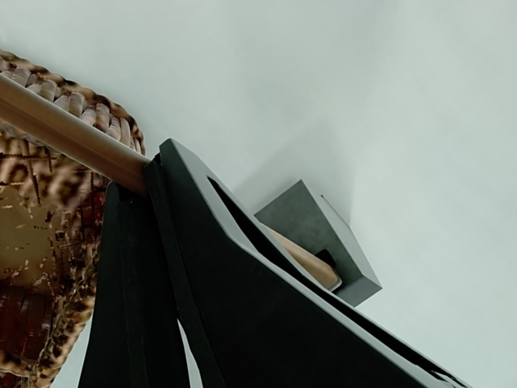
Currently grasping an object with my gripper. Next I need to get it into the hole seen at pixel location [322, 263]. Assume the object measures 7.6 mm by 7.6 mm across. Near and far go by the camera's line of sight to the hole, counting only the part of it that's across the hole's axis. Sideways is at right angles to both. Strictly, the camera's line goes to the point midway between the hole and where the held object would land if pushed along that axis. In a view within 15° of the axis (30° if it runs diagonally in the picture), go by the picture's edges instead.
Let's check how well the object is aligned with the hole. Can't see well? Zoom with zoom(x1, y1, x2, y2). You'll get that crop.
zoom(270, 210, 390, 330)
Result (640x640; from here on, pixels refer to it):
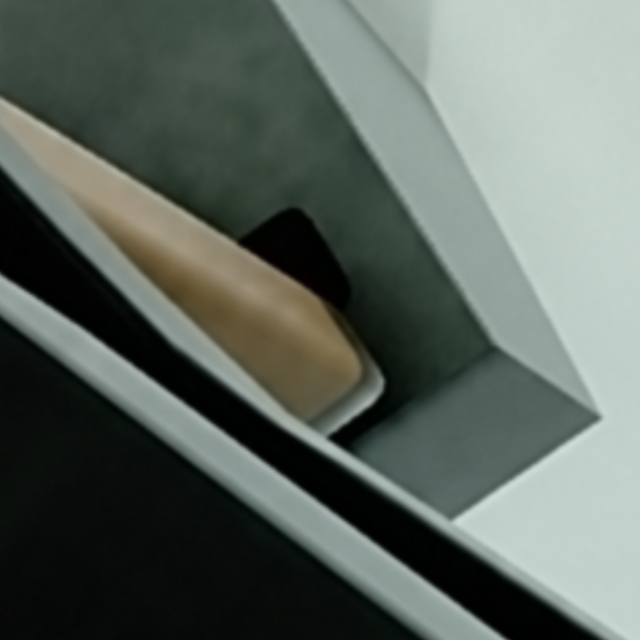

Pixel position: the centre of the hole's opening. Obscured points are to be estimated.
(278, 283)

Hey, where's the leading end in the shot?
(317, 378)

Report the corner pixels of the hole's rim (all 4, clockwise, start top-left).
(199, 269), (297, 198), (359, 298), (258, 369)

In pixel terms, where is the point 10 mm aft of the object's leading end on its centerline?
(263, 348)

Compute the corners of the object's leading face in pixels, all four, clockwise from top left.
(240, 366), (332, 296), (396, 390), (301, 461)

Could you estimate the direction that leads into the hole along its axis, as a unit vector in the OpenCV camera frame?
[0.45, 0.32, 0.84]

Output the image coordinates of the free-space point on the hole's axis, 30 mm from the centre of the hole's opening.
(94, 169)

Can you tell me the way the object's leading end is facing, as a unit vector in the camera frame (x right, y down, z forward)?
[0.43, 0.31, 0.85]

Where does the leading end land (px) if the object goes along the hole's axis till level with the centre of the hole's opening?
(336, 388)

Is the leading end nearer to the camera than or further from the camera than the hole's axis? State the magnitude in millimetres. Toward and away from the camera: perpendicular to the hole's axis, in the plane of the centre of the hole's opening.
7 mm nearer

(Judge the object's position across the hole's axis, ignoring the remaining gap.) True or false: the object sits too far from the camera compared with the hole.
False

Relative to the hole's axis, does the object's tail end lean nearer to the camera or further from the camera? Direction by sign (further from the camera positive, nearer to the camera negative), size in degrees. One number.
-1

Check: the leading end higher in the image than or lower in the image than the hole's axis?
Lower

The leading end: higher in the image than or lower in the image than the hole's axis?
Lower
